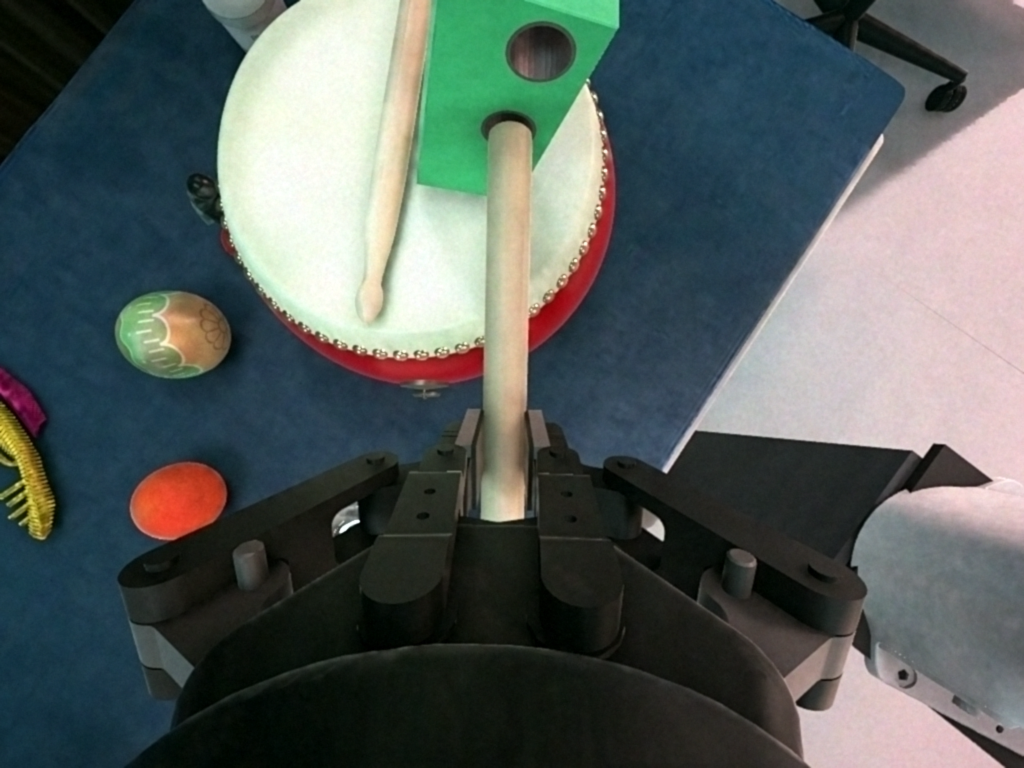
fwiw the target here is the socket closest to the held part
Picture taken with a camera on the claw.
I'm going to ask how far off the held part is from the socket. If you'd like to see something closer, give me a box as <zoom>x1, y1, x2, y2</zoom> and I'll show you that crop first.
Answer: <zoom>310, 30, 590, 310</zoom>
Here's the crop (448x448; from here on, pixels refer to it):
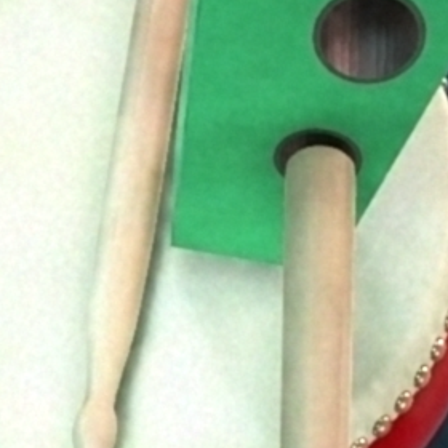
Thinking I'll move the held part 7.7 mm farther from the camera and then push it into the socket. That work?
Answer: No. Tilt the held part's tail end 6° closer to the camera, pivoting on its leading end. Then make that move, and guide it straight in.
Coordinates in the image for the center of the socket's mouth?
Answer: [317, 160]
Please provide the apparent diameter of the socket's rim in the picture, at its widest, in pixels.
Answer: 78
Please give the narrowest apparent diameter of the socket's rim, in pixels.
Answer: 53
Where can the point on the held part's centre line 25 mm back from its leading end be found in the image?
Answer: [318, 267]
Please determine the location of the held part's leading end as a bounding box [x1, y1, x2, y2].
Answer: [289, 140, 352, 177]
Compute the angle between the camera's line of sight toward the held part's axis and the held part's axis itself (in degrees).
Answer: 60
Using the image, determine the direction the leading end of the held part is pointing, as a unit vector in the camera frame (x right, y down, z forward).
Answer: [0.02, -1.00, -0.03]
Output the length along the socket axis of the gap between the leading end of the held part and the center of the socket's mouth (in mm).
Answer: 5.2
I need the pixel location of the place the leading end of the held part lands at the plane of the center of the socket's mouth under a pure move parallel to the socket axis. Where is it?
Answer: [321, 138]
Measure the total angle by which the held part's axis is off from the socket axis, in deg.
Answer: 6
